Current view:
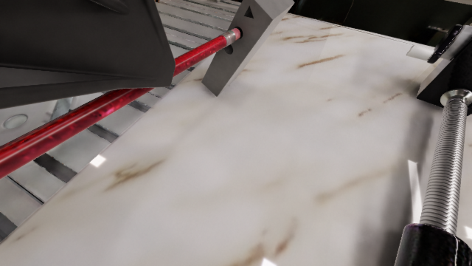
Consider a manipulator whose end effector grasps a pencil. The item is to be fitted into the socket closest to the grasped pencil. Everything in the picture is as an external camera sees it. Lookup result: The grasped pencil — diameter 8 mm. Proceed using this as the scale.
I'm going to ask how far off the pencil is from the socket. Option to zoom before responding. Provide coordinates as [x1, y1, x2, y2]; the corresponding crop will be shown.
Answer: [170, 0, 270, 100]
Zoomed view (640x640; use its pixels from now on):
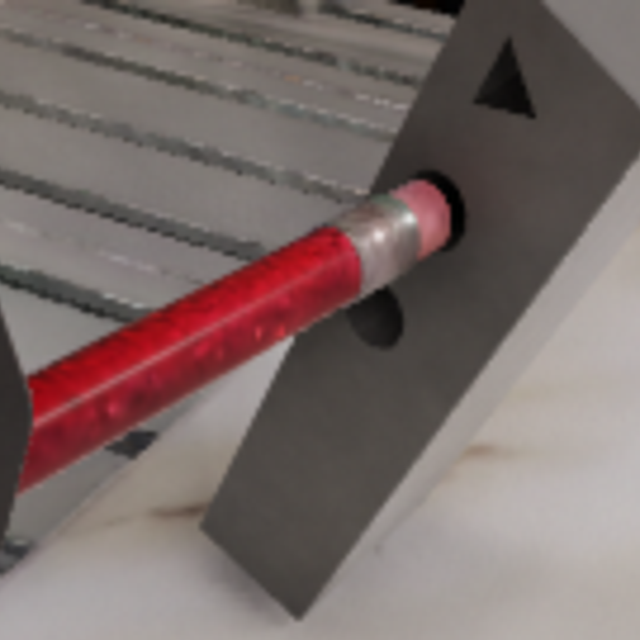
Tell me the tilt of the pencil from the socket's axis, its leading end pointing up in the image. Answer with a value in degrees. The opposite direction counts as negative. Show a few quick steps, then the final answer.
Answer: Leading end at (427, 214)
50 mm back along its center line: (133, 375)
If it were straight, that would be at (143, 413)
The difference has a component of 36.5 px up in the image
At about 12.5 px/mm, that's 36.5 / 12.5 = 2.9 mm
Its tail end leans asin(2.9 / 50) = 3° that way, so its leading end points down in the image
Final answer: -3
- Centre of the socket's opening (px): (433, 212)
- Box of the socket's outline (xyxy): [400, 168, 466, 253]
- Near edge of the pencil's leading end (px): (450, 198)
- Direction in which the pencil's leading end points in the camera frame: [0.52, -0.62, 0.59]
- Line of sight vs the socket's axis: 36°
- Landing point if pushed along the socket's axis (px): (431, 211)
